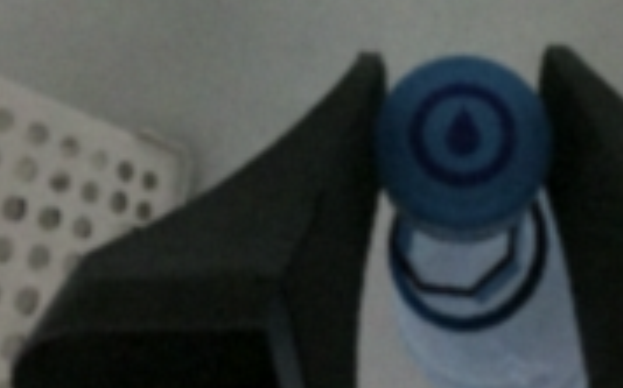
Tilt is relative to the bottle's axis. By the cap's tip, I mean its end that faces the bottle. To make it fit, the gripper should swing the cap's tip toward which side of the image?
Right
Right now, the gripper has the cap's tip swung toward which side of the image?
Left
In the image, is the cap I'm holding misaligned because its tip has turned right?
No
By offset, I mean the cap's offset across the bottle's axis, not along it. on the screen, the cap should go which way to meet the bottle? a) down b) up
a
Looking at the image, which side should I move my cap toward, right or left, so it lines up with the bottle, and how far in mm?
Left, 2.7 mm
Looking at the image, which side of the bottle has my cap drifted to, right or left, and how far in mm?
Right, 2.7 mm
